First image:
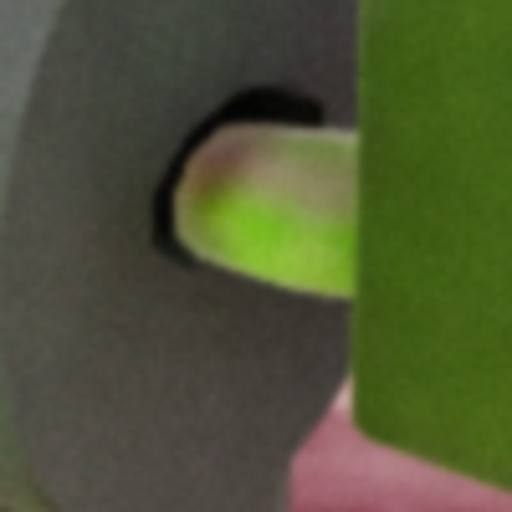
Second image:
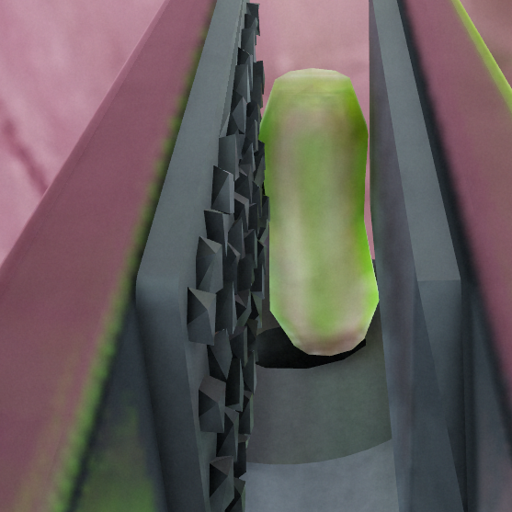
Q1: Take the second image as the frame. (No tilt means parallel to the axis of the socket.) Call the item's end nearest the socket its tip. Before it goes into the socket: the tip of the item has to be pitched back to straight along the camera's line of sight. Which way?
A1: Toward the lens
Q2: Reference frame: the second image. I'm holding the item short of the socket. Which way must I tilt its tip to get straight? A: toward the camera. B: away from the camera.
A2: A
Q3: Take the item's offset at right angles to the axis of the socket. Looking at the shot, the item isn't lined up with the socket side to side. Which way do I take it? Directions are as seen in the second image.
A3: Left
